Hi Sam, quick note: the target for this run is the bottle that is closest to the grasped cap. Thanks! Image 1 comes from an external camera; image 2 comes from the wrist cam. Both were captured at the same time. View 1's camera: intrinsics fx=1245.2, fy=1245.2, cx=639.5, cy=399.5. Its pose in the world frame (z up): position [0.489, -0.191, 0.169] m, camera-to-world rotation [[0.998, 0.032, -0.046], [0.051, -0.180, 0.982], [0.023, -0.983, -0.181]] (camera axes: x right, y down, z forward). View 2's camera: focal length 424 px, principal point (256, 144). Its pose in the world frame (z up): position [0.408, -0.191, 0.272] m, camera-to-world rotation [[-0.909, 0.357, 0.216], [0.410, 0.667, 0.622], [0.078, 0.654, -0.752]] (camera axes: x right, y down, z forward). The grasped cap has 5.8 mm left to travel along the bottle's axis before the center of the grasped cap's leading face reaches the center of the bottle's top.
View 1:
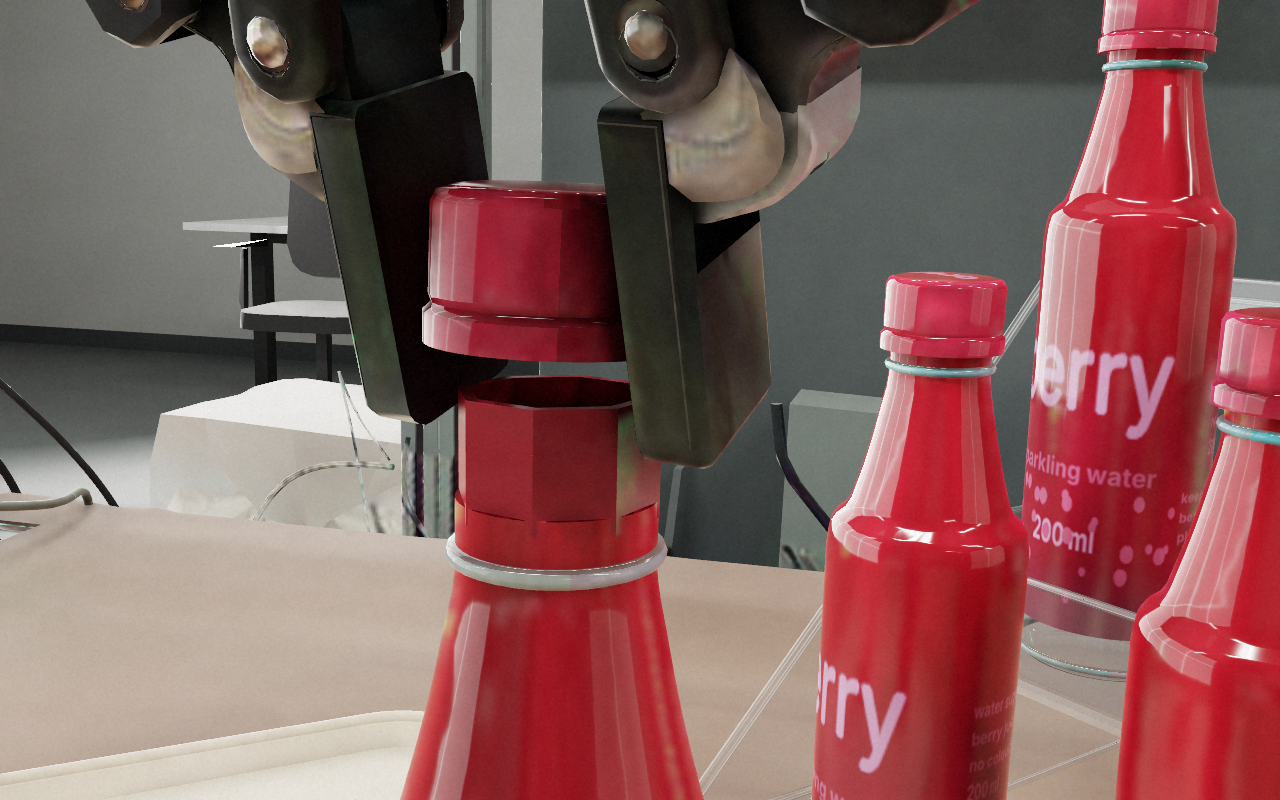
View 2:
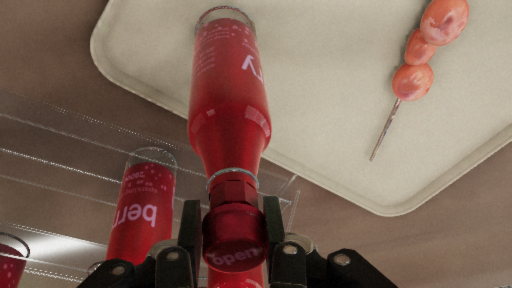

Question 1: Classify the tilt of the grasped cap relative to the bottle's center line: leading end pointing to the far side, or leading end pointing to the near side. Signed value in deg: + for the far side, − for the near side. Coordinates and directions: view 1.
0

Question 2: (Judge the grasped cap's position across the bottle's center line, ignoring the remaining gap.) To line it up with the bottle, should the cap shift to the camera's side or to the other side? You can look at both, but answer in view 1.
the other side

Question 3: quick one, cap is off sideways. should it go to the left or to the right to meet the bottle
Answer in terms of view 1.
to the right

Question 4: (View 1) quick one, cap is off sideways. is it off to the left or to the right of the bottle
to the left

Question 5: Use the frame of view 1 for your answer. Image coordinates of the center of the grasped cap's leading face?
(552, 343)

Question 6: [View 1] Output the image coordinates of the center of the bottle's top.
(559, 391)

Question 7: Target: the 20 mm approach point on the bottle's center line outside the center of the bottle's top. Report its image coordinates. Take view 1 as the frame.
(561, 216)

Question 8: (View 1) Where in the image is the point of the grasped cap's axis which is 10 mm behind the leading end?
(555, 255)

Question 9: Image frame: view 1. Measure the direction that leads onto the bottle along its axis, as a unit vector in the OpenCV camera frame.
[-0.02, 0.98, 0.18]

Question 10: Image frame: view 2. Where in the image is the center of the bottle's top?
(234, 216)

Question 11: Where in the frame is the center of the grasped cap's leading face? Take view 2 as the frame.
(234, 224)

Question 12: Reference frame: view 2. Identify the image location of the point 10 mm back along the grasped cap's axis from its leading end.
(234, 242)

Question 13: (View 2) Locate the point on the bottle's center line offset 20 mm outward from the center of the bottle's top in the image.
(235, 252)

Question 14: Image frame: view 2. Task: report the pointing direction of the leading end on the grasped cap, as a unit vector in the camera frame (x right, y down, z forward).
[-0.06, -0.67, 0.74]

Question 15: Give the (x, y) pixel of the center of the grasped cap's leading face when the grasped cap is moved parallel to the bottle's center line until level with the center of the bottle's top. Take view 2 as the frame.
(233, 214)

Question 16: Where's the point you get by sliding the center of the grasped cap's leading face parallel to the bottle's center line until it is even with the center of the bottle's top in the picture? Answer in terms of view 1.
(551, 393)
